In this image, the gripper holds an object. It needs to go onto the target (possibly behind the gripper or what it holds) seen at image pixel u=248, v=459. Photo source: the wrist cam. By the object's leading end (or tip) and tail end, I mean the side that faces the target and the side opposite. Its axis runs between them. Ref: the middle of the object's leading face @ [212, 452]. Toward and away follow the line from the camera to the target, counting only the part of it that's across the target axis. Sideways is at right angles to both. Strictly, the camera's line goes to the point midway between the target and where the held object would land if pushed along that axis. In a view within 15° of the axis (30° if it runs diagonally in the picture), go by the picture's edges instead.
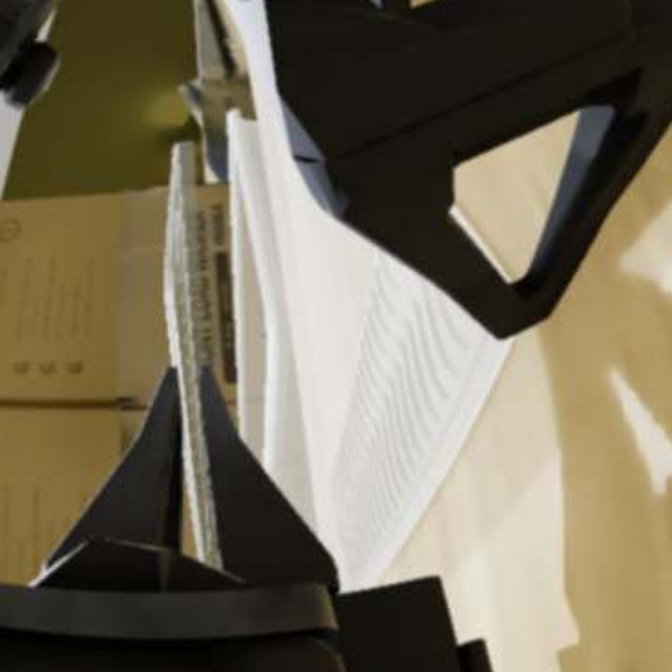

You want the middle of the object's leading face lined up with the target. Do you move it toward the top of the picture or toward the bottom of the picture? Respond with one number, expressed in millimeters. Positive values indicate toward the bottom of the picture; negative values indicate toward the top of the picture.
4.8
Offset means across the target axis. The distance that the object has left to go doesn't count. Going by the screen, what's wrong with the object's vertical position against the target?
It's high
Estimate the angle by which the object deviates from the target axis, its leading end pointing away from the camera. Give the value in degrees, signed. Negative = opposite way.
1.2
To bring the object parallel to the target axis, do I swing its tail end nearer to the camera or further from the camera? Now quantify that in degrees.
Further, 1.2°
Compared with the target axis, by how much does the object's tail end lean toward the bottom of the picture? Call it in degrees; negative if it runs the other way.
-0.4
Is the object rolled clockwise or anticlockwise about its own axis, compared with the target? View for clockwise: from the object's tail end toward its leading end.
Anticlockwise
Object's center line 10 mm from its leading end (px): [192, 453]
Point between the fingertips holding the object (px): [189, 377]
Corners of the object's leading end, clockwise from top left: [193, 137], [226, 640], [216, 504], [198, 280]
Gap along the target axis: 16.4 mm
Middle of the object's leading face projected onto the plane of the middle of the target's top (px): [244, 450]
